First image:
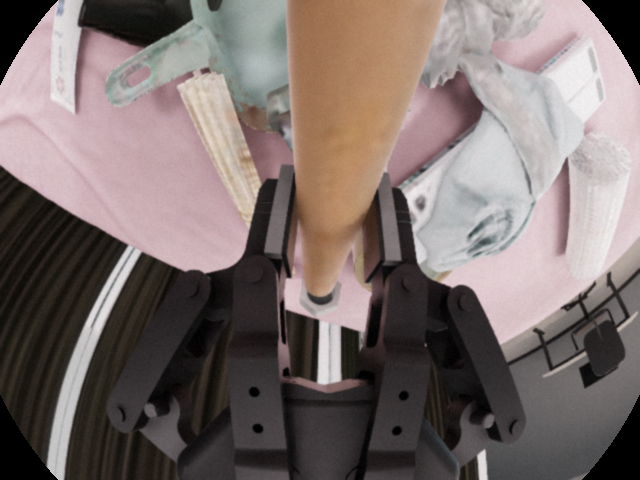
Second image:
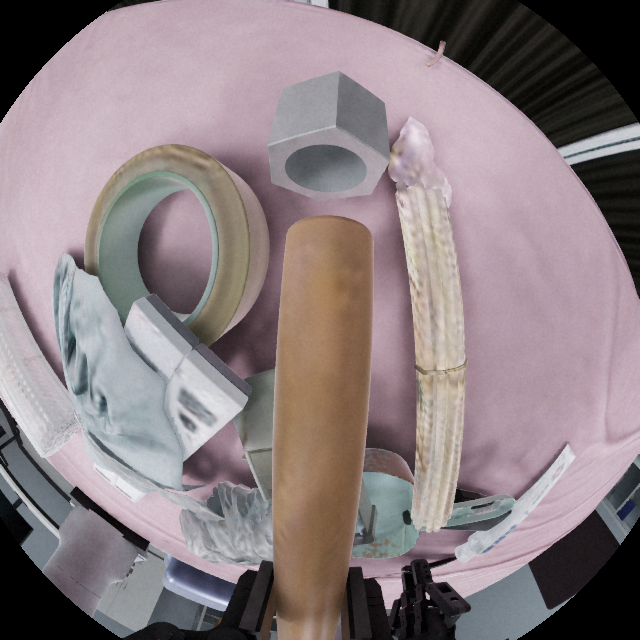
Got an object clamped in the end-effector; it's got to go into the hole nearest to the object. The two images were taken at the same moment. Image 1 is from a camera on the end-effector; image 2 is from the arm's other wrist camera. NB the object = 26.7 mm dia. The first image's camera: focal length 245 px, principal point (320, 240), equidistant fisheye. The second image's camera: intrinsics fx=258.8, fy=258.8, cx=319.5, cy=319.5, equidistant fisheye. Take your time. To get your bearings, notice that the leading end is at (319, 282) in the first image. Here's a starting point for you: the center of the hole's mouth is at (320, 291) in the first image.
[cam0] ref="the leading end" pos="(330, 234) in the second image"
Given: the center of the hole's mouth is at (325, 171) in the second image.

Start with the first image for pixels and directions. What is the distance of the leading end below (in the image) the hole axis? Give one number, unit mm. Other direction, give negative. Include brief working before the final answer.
Leading end at (319, 282), hole at (320, 291)
Gap along the axis ≈ 23.0 mm
Pushed straight in, it lands at (318, 288)
Its miss has a component of 2.4 px up in the image
Scale that way ≈ 0.99 px/mm
Offset = 2.4 / 0.99 = 2.4 mm
Final answer: -2.4

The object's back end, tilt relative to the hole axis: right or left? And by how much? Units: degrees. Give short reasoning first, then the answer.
Leading end at (319, 282)
50 mm back along its center line: (322, 266)
If it were straight, that would be at (323, 262)
The difference has a component of 1.4 px left
At about 1.45 px/mm, that's 1.4 / 1.45 = 1.0 mm
Its back end leans asin(1.0 / 50) = 1° that way, so its leading end points right
Final answer: left, 1°

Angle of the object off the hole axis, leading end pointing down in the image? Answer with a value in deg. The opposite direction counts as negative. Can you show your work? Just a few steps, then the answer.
Leading end at (319, 282)
50 mm back along its center line: (322, 266)
If it were straight, that would be at (323, 262)
The difference has a component of 3.7 px down in the image
At about 1.36 px/mm, that's 3.7 / 1.36 = 2.7 mm
Its back end leans asin(2.7 / 50) = 3° that way, so its leading end points up in the image
Final answer: -3

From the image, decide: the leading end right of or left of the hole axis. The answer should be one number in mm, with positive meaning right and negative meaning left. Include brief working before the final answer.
Leading end at (319, 282), hole at (320, 291)
Gap along the axis ≈ 23.0 mm
Pushed straight in, it lands at (318, 288)
Its miss has a component of 2.7 px left
Scale that way ≈ 1.03 px/mm
Offset = 2.7 / 1.03 = 2.6 mm
Final answer: -2.6
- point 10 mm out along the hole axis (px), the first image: (321, 288)
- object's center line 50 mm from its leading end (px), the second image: (321, 401)
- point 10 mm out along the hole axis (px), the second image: (323, 195)
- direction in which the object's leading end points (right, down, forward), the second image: [0.05, -0.99, 0.13]
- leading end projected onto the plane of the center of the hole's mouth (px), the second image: (333, 175)

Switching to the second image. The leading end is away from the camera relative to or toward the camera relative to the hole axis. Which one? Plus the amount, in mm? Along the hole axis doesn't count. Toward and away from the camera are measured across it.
away, 2.1 mm

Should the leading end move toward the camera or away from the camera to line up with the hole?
toward

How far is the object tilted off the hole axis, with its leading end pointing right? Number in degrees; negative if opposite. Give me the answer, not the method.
-1
